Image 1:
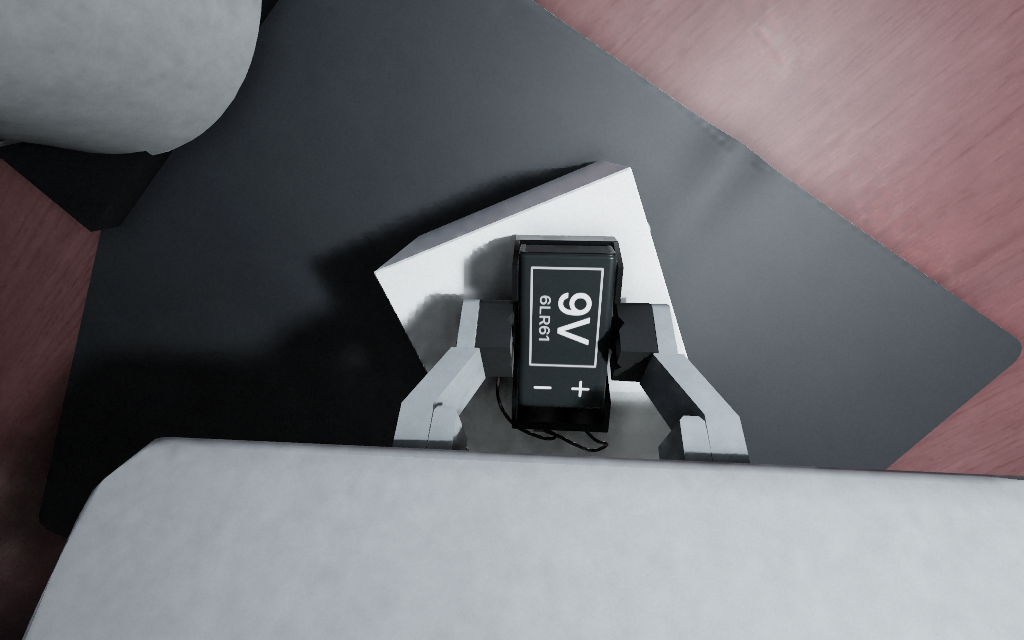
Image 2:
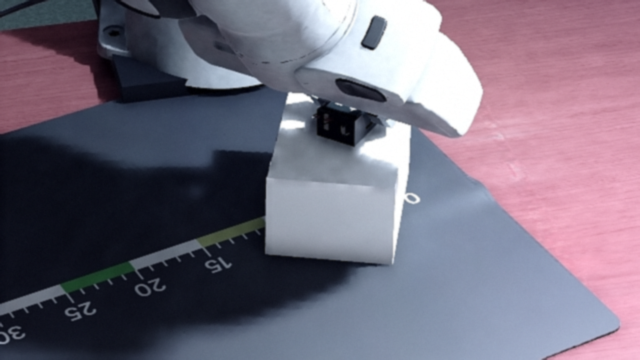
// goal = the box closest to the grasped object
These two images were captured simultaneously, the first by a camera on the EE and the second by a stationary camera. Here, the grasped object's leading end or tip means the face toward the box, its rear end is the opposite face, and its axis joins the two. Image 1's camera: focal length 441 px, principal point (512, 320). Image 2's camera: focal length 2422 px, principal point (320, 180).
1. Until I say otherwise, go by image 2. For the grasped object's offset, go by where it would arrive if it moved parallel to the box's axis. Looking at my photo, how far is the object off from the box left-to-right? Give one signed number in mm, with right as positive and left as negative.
+10 mm
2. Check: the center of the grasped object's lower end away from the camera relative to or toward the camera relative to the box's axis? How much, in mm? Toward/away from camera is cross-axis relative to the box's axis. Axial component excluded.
Away, 16 mm
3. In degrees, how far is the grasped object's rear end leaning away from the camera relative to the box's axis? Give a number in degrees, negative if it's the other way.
1
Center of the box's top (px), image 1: (555, 370)
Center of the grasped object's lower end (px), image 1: (561, 321)
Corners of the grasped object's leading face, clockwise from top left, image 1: (516, 234), (614, 235), (600, 397), (515, 394)
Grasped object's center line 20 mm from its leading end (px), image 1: (563, 347)
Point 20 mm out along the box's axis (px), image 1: (558, 402)
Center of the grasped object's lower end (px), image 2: (355, 121)
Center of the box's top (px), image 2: (340, 136)
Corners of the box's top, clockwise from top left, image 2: (288, 88), (412, 97), (395, 188), (265, 178)
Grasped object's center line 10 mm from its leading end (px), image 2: (355, 108)
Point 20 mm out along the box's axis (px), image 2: (340, 112)
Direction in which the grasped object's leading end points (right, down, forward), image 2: [0.00, 0.82, 0.57]
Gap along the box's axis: 2 mm
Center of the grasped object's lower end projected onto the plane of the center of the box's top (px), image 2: (355, 123)
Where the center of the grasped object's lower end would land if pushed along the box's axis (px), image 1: (560, 319)
